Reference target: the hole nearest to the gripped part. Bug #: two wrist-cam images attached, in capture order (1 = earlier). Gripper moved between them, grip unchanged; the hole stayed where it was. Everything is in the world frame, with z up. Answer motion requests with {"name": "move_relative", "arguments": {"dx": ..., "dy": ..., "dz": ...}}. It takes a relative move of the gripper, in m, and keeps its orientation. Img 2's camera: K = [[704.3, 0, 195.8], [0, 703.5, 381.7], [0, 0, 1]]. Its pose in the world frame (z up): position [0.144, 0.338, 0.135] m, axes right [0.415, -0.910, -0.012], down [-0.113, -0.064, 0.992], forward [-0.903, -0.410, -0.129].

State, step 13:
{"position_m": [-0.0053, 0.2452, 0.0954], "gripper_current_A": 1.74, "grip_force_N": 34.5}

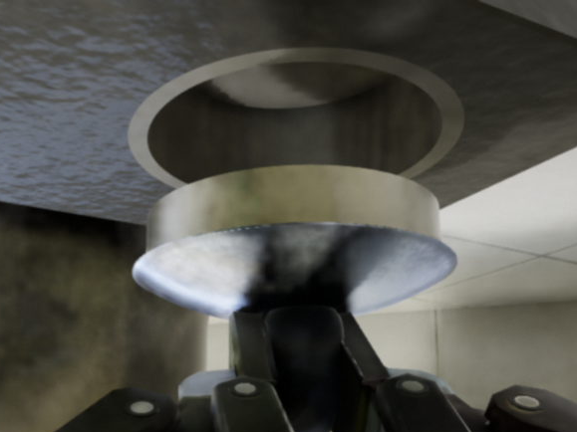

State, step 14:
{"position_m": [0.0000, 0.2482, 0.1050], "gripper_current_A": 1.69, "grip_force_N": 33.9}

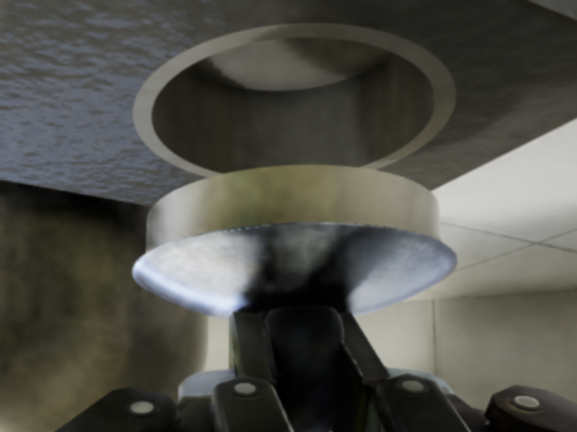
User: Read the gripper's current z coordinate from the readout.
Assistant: 0.1050 m
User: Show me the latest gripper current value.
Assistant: 1.69 A
